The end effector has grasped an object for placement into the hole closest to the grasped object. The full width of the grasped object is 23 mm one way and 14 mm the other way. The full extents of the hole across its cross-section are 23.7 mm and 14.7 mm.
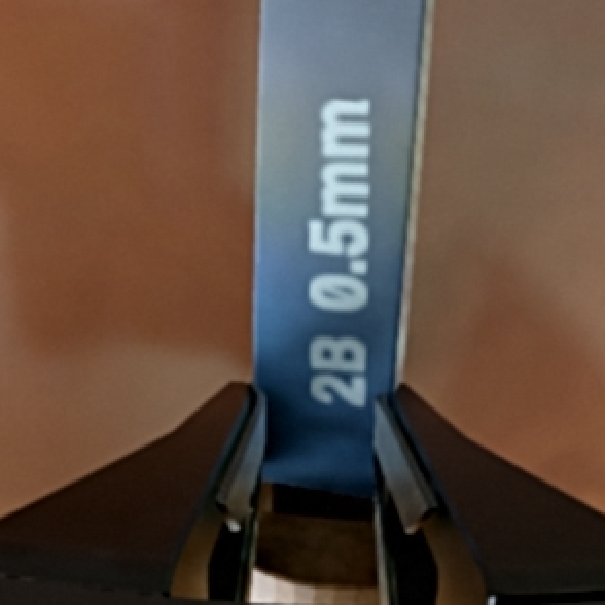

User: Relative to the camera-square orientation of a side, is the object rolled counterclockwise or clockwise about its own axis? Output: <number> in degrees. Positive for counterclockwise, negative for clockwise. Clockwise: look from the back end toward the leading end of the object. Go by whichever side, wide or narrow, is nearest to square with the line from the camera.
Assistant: -10
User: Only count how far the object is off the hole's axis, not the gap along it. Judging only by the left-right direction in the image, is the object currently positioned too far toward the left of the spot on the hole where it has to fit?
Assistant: Yes
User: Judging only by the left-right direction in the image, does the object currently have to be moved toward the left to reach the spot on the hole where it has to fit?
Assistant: No
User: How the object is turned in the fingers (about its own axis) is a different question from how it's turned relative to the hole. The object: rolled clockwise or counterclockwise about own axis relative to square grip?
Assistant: Clockwise
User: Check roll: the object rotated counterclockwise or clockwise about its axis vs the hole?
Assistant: Clockwise
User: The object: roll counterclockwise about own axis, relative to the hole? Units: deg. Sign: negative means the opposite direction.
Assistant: -8
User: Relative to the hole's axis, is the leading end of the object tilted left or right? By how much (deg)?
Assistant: Right, 1 degree
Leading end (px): (325, 467)
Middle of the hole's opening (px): (334, 492)
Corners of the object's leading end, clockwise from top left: (272, 434), (395, 454), (383, 502), (252, 480)
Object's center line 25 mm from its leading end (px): (331, 350)
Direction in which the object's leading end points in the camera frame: [-0.06, 0.96, 0.27]
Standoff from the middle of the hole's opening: 5.0 mm
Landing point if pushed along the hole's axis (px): (324, 489)
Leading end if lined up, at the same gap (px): (336, 470)
